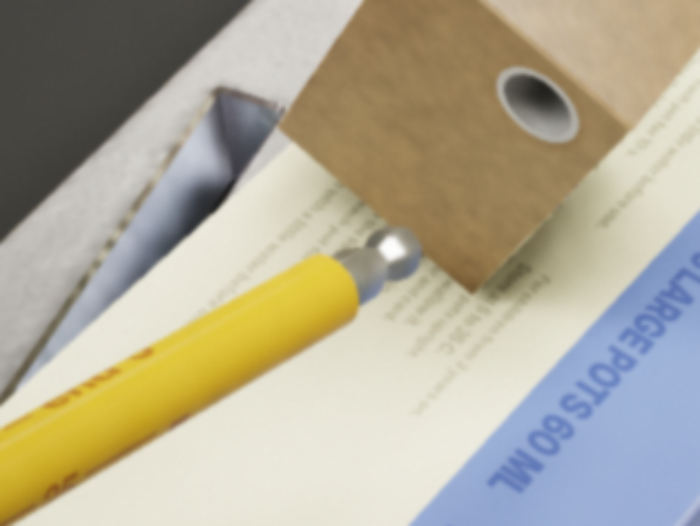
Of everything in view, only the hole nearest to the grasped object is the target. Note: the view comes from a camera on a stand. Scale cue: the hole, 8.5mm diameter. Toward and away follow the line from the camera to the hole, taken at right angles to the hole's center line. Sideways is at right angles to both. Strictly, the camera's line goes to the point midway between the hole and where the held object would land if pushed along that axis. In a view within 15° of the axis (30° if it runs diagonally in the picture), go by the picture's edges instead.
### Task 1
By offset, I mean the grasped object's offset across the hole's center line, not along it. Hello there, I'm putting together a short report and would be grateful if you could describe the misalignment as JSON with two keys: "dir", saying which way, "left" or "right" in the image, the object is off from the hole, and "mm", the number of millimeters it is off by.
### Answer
{"dir": "left", "mm": 0.7}

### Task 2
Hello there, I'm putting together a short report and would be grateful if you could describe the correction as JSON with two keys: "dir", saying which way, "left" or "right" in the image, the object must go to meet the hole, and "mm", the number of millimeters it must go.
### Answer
{"dir": "right", "mm": 0.7}
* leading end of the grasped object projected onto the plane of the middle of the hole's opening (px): x=531, y=101

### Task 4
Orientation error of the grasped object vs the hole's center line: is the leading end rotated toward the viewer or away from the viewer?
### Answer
away

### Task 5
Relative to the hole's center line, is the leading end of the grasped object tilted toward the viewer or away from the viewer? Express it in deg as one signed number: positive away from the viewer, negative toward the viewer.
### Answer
15.0
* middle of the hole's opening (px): x=537, y=105

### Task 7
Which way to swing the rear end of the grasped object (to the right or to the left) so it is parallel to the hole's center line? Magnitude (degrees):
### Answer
right, 14.0°

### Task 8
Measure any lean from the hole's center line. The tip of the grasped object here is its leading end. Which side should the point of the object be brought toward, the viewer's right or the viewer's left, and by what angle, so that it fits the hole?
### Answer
The viewer's left, 14.0°
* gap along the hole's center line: 23.1 mm
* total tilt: 20.4°
